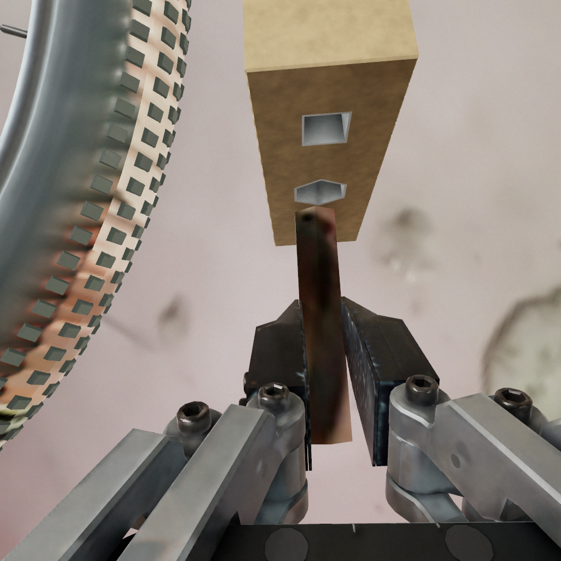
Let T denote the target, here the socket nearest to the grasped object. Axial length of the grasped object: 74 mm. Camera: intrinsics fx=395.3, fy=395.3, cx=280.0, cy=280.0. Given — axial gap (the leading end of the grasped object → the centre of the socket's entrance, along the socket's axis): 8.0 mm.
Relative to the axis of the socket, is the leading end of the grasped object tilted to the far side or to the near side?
near side

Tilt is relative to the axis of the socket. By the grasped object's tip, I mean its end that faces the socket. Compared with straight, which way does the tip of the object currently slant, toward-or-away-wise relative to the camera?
Toward the camera

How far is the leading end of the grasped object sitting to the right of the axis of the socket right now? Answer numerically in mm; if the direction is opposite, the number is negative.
-2.7

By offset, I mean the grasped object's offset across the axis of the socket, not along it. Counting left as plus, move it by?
-2.7 mm

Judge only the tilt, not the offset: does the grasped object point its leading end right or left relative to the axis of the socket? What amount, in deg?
left, 1°

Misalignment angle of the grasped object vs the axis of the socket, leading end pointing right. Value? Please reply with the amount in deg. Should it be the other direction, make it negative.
-1

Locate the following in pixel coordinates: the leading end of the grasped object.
(314, 214)

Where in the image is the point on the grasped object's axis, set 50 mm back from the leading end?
(328, 360)

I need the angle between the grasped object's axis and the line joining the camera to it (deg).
66°

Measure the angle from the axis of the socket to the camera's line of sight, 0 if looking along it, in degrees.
61°

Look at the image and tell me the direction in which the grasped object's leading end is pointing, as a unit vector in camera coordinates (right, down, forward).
[-0.07, -0.96, 0.26]

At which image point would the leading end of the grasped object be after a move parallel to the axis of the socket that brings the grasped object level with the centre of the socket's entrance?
(312, 194)
